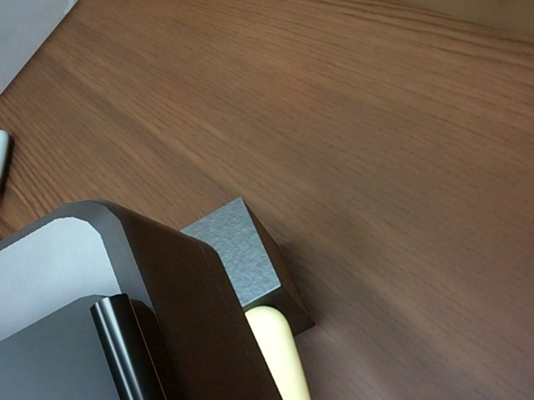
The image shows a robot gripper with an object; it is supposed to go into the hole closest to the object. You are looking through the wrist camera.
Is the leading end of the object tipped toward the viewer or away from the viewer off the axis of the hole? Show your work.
Leading end at [252, 311]
20 mm back along its center line: [267, 355]
If it were straight, that would be at [271, 358]
The difference has a component of 3.4 px toward the viewer
At about 1.1 px/mm, that's 3.4 / 1.1 = 3.1 mm
Its rear end leans asin(3.1 / 20) = 9° that way, so its leading end points away from the viewer
So: away
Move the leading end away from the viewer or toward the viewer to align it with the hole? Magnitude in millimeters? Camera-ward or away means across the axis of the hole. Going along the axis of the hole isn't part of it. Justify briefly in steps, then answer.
Leading end at [252, 311], hole at [251, 319]
Gap along the axis ≈ 0.2 mm
Pushed straight in, it lands at [252, 310]
Its miss has a component of 7.6 px toward the viewer
Scale that way ≈ 1.19 px/mm
Offset = 7.6 / 1.19 = 6.4 mm
So: away, 6.4 mm
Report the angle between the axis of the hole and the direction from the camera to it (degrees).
64 deg
